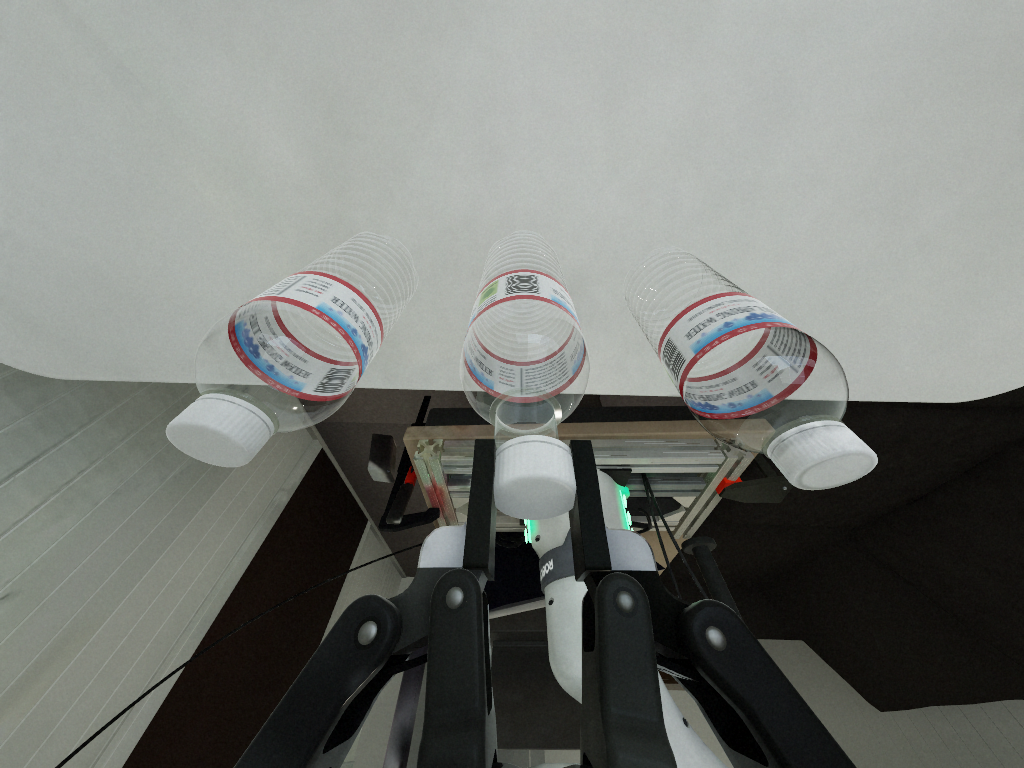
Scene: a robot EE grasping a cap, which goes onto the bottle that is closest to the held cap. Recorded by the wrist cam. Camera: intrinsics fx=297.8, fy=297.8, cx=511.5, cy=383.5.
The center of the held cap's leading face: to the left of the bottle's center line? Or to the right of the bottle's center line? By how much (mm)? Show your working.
Leading end at [533, 461], bottle at [525, 416]
Gap along the axis ≈ 21.7 mm
Pushed straight on, it lands at [531, 416]
Its miss has a component of 6.1 px to the right
Scale that way ≈ 2.45 px/mm
Offset = 6.1 / 2.45 = 2.5 mm
=> right, 2.5 mm

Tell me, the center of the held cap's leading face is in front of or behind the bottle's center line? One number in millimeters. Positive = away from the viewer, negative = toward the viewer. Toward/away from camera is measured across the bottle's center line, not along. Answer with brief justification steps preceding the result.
Leading end at [533, 461], bottle at [525, 416]
Gap along the axis ≈ 21.7 mm
Pushed straight on, it lands at [531, 416]
Its miss has a component of 0.3 px toward the viewer
Scale that way ≈ 1.7 px/mm
Offset = 0.3 / 1.7 = 0.2 mm
=> -0.2
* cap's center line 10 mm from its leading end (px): [534, 487]
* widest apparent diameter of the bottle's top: 73 px
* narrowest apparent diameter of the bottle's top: 50 px
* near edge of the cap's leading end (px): [532, 434]
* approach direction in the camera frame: [0.02, -0.65, 0.76]
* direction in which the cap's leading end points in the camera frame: [0.02, -0.63, 0.78]
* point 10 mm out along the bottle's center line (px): [525, 436]
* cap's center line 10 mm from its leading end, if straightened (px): [534, 487]
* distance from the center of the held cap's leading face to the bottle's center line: 2.5 mm
